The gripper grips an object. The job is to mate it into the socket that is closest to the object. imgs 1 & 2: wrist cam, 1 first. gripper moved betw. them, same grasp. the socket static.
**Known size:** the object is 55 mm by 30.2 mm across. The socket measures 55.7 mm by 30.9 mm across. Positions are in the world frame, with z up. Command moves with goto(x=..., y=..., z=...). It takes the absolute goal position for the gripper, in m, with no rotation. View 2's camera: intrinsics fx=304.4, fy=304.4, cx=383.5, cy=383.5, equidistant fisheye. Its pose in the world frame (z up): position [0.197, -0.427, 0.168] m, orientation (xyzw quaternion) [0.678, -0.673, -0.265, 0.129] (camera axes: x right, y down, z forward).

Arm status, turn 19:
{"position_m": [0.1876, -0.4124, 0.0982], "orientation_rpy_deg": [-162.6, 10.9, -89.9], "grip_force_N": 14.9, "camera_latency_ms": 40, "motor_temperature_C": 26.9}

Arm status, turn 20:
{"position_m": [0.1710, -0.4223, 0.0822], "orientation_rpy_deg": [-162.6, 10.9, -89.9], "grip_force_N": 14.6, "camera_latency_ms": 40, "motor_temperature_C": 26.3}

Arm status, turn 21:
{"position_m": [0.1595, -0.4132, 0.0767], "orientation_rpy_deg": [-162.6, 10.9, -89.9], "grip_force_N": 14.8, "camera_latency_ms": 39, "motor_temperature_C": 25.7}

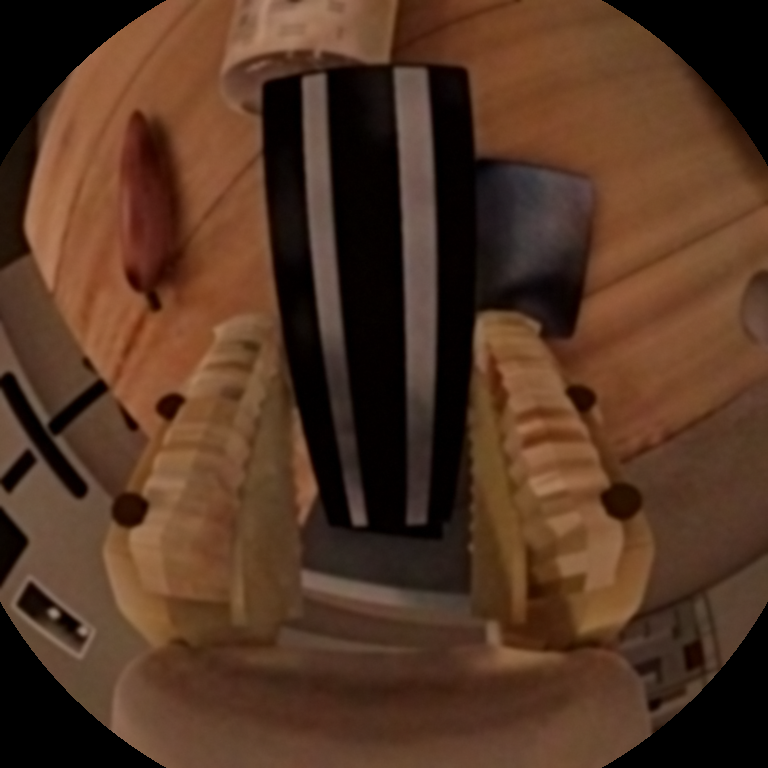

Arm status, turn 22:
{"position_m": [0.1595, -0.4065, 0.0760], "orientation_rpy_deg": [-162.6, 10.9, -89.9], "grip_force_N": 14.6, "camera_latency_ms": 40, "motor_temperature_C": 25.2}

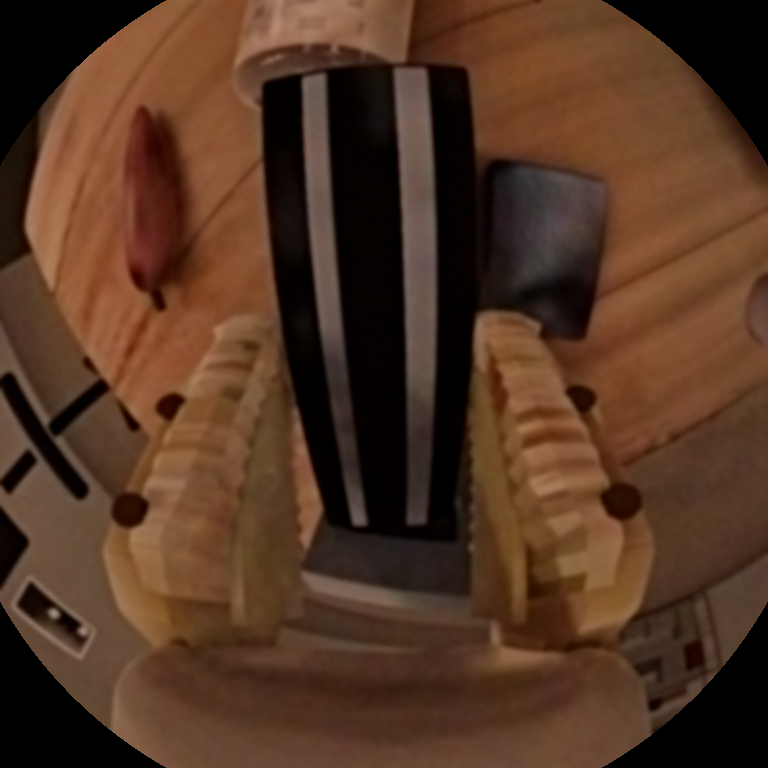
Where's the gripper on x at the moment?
0.1595 m
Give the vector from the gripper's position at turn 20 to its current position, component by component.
[-0.0115, 0.0158, -0.0062]
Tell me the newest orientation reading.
[-162.6, 10.9, -89.9]
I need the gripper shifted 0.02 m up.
goto(x=0.1595, y=-0.4065, z=0.0960)
